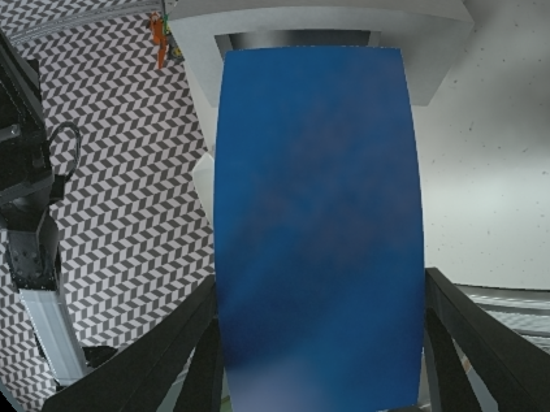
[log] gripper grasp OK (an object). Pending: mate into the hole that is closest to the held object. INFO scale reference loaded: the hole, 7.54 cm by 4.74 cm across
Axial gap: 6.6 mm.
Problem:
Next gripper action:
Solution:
Tilt the object's tail end 10 deg towards the camera, pivoting on its leading end. Move the object 7.3 mm left and 1.1 mm away from the camera. Then guide it straight in.
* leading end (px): (313, 73)
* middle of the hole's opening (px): (298, 65)
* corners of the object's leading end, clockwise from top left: (225, 50), (400, 48), (377, 94), (247, 97)
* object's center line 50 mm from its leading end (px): (316, 176)
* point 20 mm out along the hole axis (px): (297, 96)
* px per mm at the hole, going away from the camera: 1.3
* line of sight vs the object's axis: 59 deg
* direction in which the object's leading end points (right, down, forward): [-0.03, -0.98, 0.21]
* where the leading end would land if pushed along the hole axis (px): (313, 63)
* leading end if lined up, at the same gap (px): (298, 75)
